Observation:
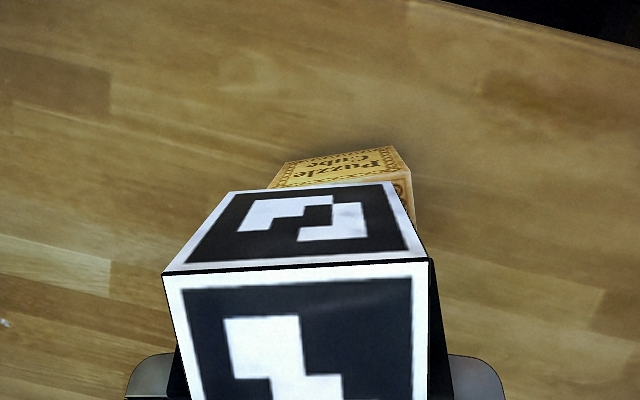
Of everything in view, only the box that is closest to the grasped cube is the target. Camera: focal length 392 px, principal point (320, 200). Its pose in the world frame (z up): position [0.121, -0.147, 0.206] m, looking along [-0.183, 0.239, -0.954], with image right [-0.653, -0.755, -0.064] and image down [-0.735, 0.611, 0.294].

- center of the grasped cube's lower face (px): (315, 259)
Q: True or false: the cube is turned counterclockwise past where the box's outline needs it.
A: False
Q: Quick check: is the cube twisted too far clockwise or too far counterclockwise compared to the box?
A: clockwise
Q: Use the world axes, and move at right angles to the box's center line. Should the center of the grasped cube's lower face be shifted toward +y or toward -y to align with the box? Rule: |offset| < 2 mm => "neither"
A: -y
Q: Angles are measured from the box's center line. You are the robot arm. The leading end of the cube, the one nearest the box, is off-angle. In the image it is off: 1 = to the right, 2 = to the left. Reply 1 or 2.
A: 2
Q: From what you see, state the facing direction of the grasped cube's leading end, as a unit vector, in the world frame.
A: [0.04, 0.00, -1.00]
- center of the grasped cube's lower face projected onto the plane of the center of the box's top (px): (319, 239)
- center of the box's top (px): (346, 250)
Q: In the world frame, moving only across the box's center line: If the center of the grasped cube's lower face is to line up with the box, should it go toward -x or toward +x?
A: -x
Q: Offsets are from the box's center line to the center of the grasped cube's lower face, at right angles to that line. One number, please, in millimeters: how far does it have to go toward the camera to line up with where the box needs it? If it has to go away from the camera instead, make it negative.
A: -3.8 mm
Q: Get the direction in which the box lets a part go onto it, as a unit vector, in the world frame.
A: [0.00, 0.00, -1.00]
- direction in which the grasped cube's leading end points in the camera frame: [0.03, -0.33, 0.94]
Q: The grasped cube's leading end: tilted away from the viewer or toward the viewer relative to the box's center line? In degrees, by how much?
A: 2° toward
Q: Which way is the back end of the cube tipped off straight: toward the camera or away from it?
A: The back end is tipped away from the camera.
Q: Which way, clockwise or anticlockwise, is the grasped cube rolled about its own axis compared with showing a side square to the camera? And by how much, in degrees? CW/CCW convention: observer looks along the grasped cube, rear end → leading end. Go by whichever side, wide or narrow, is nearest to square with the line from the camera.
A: 10° anticlockwise
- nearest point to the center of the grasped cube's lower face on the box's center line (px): (346, 272)
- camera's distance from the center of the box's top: 16.0 cm
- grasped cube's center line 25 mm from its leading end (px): (312, 299)
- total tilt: 3°
